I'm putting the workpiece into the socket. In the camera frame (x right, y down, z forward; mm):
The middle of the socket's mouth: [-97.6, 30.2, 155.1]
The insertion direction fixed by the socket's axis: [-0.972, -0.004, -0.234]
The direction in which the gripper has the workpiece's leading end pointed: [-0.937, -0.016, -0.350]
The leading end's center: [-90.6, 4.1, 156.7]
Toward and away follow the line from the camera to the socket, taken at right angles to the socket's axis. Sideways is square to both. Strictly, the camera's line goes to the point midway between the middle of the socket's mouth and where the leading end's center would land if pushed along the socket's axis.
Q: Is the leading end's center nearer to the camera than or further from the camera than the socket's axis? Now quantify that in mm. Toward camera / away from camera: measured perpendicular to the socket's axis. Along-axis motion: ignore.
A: Nearer, 3 mm
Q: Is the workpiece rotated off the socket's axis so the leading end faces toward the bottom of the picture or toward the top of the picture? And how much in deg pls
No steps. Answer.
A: 0 degrees
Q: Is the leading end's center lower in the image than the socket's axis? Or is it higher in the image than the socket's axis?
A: Higher
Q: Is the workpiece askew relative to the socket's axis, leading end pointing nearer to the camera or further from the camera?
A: Nearer
